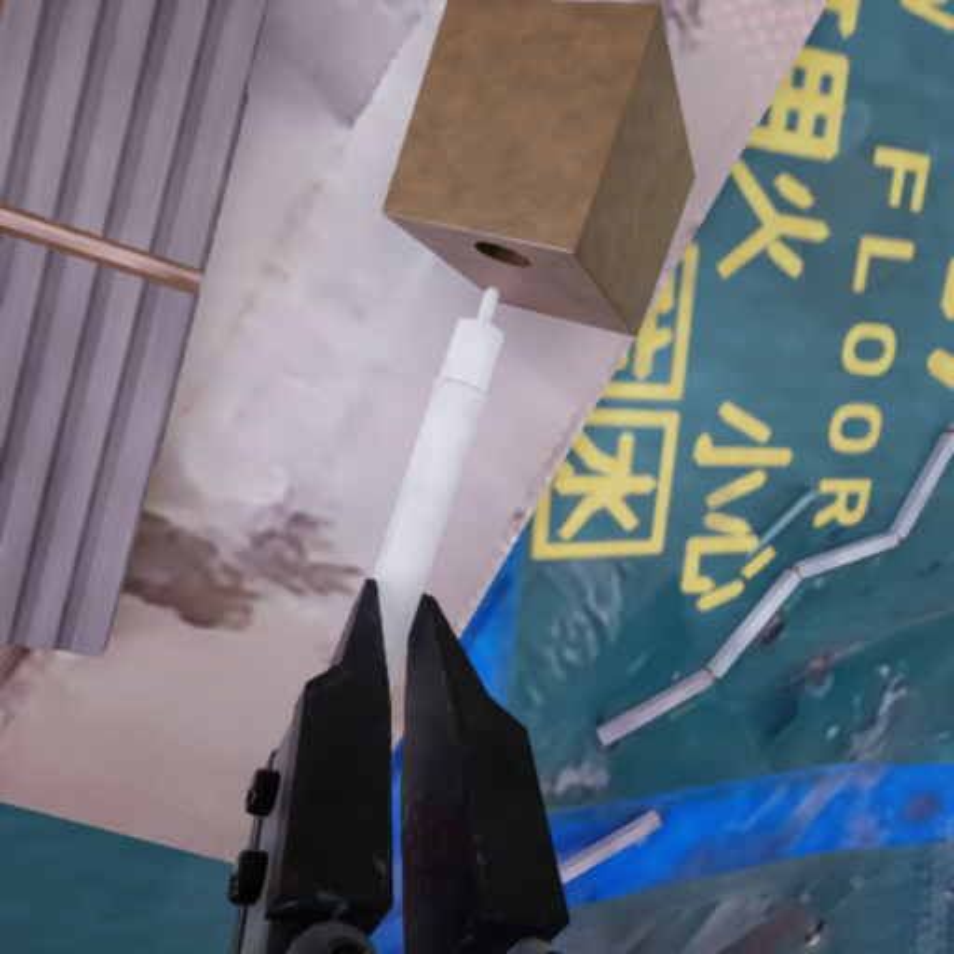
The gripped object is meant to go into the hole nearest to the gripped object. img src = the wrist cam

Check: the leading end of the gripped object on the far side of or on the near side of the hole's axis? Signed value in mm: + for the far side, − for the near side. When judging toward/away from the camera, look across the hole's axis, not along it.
-5

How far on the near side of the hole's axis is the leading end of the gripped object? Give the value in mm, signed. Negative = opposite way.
5

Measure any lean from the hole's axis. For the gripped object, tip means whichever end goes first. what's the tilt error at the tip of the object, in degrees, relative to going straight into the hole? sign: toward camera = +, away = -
-9°

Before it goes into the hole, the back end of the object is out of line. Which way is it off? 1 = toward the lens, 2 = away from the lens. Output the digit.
1

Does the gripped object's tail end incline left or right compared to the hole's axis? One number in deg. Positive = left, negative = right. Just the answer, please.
0

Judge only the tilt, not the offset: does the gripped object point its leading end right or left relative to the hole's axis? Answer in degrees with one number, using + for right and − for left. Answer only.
0

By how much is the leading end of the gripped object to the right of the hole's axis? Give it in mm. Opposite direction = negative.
0

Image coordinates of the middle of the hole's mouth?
[503, 255]

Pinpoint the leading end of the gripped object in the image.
[494, 288]

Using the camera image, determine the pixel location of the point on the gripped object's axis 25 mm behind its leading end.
[455, 408]

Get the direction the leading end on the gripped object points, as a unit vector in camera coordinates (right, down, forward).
[0.31, -0.95, 0.05]

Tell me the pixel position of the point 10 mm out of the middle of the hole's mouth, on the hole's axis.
[487, 302]

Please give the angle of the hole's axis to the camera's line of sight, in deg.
77

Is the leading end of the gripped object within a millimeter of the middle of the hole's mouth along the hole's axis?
No

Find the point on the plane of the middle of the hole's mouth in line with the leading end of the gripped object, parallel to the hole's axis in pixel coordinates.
[506, 249]
